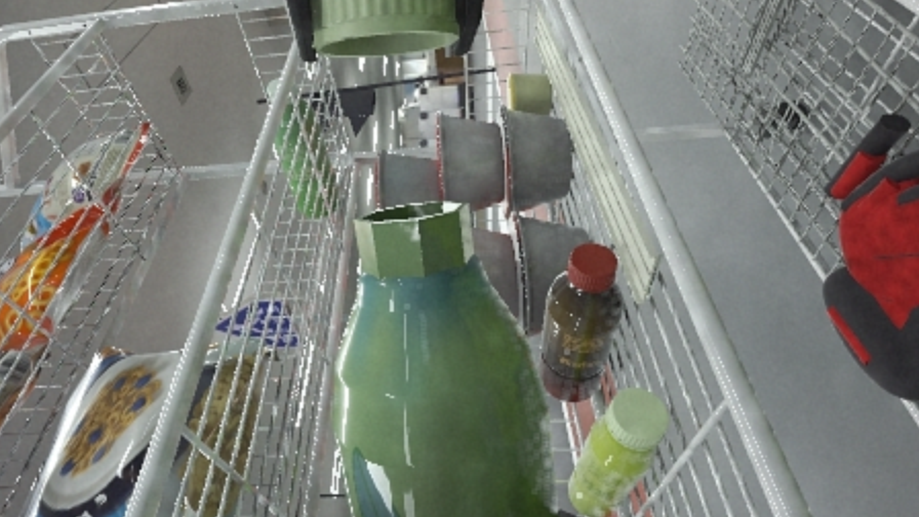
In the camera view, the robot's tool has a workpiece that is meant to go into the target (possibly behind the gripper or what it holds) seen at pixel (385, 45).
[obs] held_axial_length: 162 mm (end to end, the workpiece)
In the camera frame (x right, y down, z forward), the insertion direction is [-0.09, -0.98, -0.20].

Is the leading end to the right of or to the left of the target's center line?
Right
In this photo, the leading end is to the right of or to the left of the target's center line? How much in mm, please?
Right, 2.4 mm
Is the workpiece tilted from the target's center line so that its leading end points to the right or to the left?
Left
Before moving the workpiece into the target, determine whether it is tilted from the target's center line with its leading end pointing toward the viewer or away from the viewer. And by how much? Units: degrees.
Away, 1 deg
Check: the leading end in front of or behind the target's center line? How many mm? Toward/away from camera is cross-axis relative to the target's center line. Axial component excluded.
Can't tell exactly from this view: somewhere between 8.0 mm in front and 4.0 mm behind. I'd look again from closer, or from another side.
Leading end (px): [411, 210]
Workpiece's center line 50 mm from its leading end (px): [439, 406]
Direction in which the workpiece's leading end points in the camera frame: [-0.14, -0.97, -0.18]
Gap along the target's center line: 36.9 mm
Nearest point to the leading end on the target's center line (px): [400, 212]
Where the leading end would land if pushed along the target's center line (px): [396, 44]
